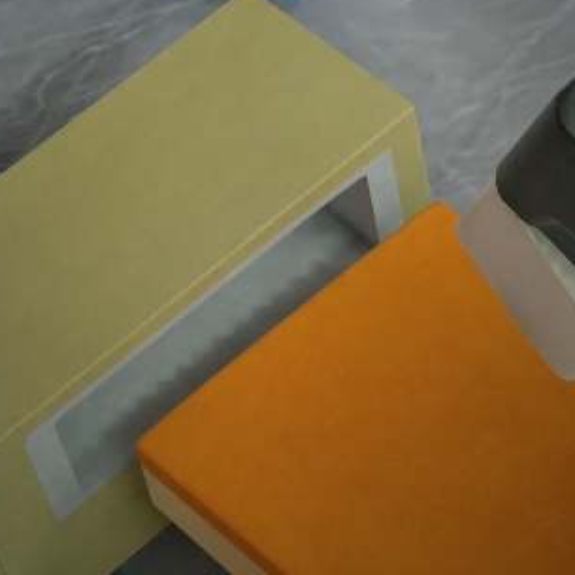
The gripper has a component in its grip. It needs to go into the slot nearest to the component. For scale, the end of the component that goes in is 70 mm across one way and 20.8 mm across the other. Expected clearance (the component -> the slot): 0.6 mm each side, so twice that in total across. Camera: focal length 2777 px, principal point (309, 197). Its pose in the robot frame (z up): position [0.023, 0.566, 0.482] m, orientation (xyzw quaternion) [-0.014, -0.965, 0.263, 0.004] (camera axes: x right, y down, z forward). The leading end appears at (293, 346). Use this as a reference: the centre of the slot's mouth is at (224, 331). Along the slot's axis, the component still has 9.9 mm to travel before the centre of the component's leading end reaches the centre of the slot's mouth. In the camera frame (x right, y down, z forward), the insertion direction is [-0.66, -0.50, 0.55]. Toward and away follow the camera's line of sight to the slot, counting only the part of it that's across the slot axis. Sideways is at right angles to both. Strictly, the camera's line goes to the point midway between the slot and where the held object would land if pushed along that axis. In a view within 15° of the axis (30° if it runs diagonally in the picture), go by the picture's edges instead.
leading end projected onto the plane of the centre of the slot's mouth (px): (255, 316)
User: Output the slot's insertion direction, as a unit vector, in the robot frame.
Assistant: [0.64, -0.73, -0.22]
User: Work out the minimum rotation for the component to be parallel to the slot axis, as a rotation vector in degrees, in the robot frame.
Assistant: [1, 1, 1]
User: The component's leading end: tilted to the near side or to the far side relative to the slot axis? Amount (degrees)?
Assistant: near side, 1 degree
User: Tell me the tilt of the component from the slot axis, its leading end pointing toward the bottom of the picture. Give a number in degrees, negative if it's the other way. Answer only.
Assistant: -1
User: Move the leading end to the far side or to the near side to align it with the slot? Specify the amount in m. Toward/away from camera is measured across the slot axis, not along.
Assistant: near side, 0.0045 m
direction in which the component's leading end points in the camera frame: [-0.66, -0.53, 0.54]
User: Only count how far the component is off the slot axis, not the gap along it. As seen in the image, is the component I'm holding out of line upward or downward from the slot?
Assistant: upward
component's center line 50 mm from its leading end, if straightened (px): (497, 511)
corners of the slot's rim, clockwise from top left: (53, 422), (365, 170), (382, 248), (81, 496)
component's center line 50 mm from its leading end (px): (495, 518)
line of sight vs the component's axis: 59 degrees
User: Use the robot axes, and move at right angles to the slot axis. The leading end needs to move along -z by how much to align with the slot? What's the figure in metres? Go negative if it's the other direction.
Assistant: -0.0022
